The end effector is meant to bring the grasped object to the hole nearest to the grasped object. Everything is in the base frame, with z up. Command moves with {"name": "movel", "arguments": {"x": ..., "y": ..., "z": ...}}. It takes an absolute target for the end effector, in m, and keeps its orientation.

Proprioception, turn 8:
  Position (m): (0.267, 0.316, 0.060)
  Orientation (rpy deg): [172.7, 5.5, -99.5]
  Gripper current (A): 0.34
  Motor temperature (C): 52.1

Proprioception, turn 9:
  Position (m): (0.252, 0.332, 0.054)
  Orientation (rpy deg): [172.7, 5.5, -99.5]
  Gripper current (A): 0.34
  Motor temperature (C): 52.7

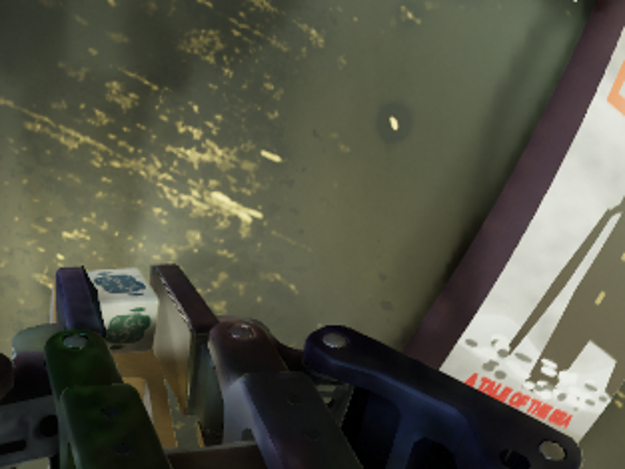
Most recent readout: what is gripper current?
0.34 A
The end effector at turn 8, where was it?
(0.267, 0.316, 0.060)
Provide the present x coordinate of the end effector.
0.252 m
